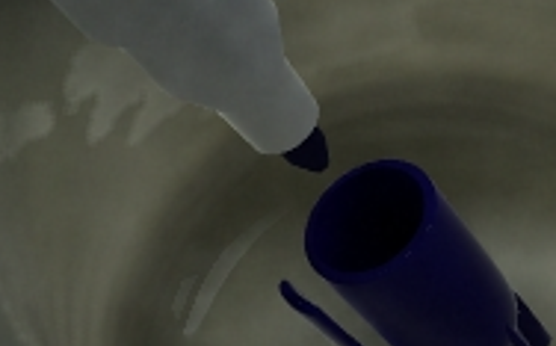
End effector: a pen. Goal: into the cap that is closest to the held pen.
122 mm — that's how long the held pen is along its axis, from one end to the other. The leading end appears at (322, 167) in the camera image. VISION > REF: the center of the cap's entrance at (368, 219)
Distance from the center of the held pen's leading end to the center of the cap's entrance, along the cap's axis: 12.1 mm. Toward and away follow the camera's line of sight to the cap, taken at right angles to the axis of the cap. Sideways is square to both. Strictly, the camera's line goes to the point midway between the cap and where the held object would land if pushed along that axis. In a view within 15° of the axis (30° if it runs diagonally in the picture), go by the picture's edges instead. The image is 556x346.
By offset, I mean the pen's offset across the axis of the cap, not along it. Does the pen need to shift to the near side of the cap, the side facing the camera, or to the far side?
far
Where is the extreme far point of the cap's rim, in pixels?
(339, 186)
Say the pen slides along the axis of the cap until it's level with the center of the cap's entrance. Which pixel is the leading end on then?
(379, 230)
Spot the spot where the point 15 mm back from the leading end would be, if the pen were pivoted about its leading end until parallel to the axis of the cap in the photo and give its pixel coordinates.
(241, 75)
